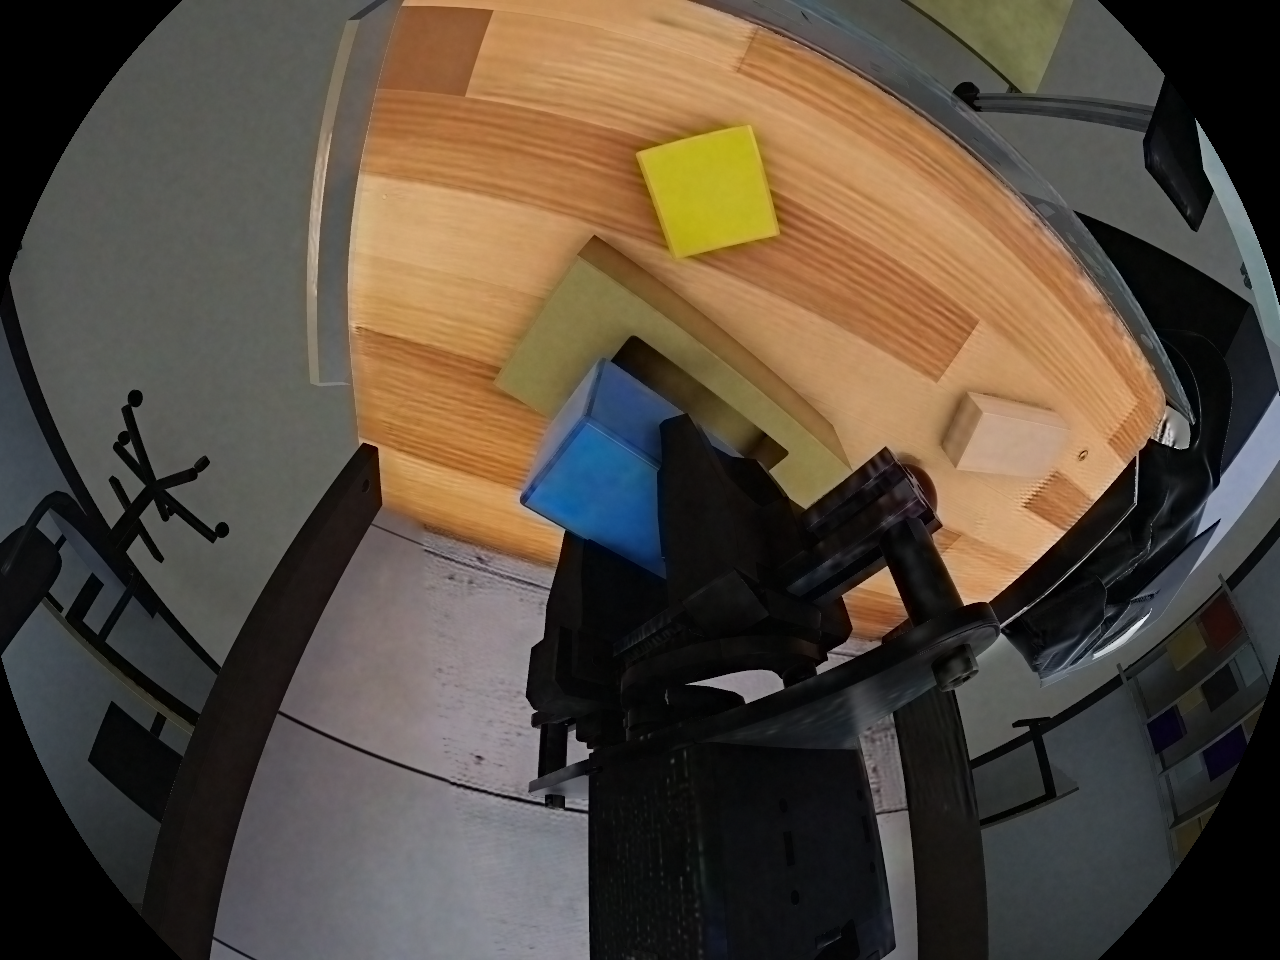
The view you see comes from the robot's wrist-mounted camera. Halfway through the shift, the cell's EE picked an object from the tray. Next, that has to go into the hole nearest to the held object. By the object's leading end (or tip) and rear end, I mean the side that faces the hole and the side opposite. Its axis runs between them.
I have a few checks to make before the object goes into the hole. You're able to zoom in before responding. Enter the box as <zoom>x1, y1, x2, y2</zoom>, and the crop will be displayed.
<zoom>410, 200, 830, 620</zoom>
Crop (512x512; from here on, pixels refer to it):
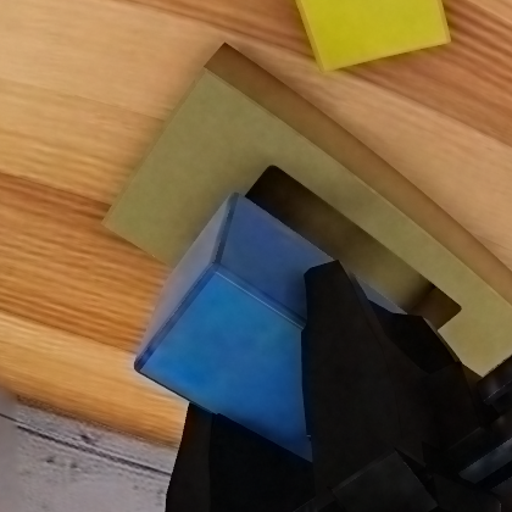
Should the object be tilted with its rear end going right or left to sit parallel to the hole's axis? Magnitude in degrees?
1 deg left
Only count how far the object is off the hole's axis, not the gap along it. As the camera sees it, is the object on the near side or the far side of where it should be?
the near side
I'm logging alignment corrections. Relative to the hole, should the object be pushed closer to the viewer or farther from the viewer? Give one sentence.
It should be pushed farther from the viewer.
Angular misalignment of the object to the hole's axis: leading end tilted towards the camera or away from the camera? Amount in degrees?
2 deg away
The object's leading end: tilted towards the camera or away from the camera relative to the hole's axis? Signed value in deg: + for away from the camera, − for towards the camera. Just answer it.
2
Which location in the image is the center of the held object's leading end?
(311, 313)
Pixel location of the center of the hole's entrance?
(335, 281)
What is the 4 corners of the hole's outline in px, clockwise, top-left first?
(271, 162), (464, 308), (383, 373), (197, 254)
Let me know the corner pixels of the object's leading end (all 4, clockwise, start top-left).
(234, 187), (450, 343), (367, 409), (161, 282)
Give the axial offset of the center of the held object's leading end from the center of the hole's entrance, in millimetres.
19.8
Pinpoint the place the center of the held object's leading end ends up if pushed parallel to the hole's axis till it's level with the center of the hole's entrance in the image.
(313, 263)
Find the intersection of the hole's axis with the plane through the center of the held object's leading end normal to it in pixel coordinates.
(336, 331)
